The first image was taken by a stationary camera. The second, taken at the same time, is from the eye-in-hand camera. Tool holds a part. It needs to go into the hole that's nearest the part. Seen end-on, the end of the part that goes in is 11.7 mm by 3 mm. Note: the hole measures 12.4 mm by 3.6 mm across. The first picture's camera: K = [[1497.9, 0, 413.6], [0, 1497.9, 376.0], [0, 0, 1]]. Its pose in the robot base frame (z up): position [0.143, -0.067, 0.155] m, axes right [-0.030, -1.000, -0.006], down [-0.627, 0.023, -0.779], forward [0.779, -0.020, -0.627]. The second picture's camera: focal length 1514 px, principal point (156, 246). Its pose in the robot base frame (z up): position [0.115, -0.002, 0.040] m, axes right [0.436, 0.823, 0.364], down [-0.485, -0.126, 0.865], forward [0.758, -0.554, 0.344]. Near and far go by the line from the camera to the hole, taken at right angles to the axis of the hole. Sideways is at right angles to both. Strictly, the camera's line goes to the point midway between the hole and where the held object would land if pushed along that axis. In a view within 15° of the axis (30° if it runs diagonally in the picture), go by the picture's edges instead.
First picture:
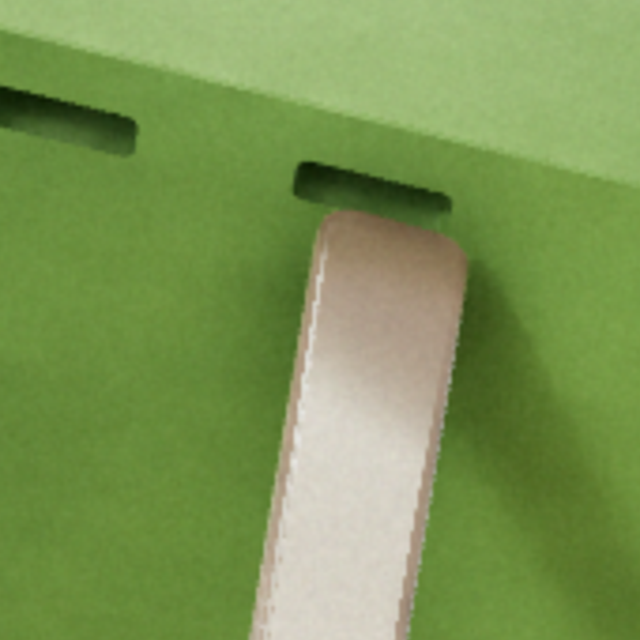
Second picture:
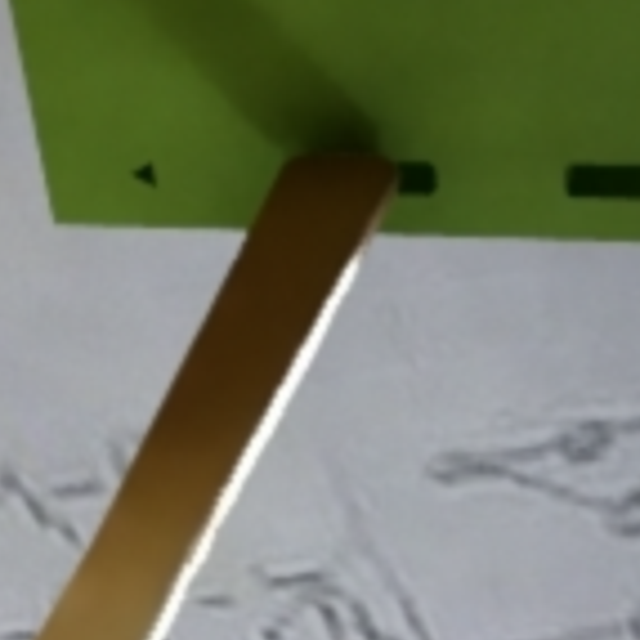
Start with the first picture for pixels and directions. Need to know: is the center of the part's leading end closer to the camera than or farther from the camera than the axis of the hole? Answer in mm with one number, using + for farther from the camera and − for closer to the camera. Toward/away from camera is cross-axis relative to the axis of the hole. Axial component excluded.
2
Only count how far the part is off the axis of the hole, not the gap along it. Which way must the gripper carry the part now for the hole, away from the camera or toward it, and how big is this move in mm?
Toward the camera, 2 mm.
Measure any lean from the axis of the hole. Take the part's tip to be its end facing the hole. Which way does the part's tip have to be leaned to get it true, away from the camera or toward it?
Toward
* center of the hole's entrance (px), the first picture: (372, 196)
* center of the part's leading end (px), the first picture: (395, 233)
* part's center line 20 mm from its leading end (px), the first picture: (369, 392)
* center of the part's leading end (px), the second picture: (346, 164)
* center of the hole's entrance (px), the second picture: (374, 177)
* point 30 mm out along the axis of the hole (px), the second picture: (292, 333)
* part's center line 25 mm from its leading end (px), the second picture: (277, 296)
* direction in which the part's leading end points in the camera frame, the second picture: [0.33, -0.49, 0.80]
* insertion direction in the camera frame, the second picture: [0.35, -0.47, 0.81]
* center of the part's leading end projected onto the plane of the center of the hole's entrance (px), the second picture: (349, 159)
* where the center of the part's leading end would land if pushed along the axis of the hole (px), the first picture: (396, 225)
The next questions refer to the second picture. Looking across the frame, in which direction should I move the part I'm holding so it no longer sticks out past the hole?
To the right.
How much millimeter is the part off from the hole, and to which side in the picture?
3 mm to the left
